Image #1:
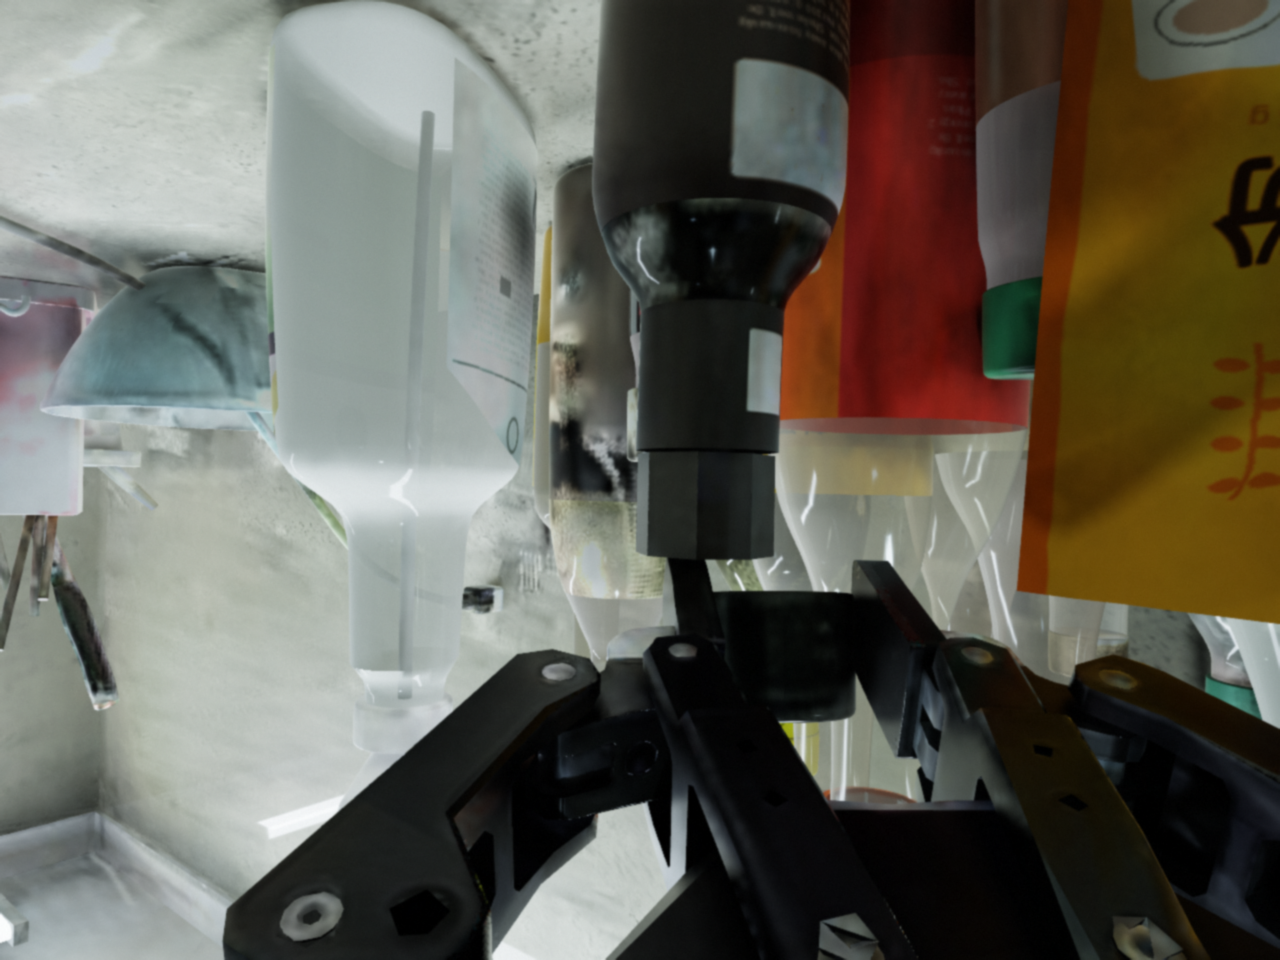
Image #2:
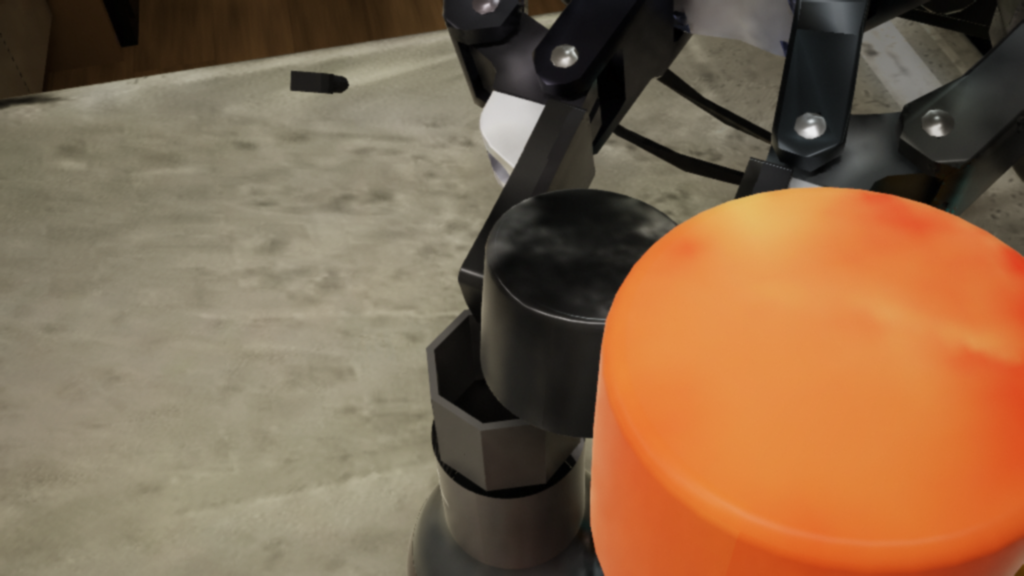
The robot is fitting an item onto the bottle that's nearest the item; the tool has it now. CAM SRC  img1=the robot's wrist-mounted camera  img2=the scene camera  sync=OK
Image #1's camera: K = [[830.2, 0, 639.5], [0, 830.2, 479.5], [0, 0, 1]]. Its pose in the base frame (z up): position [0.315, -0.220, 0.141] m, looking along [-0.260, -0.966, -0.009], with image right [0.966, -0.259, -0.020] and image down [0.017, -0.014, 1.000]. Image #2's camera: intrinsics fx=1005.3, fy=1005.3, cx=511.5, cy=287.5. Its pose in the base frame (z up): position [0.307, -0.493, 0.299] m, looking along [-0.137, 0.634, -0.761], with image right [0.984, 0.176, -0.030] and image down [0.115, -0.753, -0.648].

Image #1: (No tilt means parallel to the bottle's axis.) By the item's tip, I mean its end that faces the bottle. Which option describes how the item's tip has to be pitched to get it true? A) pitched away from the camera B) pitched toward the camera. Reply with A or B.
B

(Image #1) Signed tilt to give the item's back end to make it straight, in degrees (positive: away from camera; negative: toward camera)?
+9°
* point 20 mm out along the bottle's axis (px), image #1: (701, 650)
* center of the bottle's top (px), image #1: (703, 554)
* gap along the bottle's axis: 7.8 mm
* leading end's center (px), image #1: (771, 593)
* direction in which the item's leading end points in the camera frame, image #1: [0.00, -0.99, 0.17]
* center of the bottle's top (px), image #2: (502, 363)
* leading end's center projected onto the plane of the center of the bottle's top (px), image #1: (772, 555)
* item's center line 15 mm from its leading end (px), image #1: (773, 667)
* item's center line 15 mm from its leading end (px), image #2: (588, 294)
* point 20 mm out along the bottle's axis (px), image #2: (498, 289)
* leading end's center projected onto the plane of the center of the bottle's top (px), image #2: (578, 388)
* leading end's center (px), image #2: (579, 361)

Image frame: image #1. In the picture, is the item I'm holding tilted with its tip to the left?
Yes

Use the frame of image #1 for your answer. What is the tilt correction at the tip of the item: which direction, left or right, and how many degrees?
Right, 2°

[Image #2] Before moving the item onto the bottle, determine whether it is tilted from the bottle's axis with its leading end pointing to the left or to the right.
left

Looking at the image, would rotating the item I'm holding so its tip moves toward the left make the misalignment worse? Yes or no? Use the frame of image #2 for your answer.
Yes
